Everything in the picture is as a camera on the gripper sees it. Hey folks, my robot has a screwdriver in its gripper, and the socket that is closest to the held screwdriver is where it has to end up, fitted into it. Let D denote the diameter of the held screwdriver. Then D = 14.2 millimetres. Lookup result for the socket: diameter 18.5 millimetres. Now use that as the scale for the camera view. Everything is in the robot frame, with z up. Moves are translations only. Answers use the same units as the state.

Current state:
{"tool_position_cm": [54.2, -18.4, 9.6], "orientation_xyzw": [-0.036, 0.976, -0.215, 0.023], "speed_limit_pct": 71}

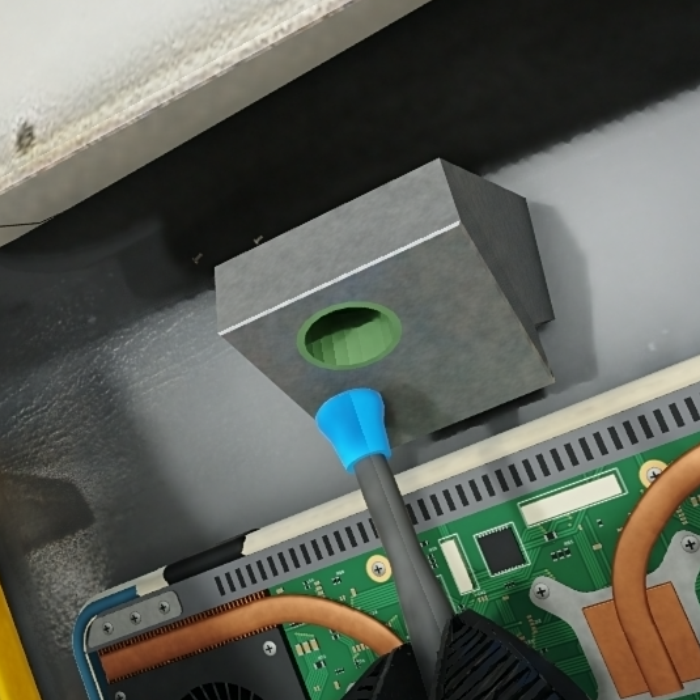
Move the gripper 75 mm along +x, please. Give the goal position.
[61.7, -18.4, 9.6]
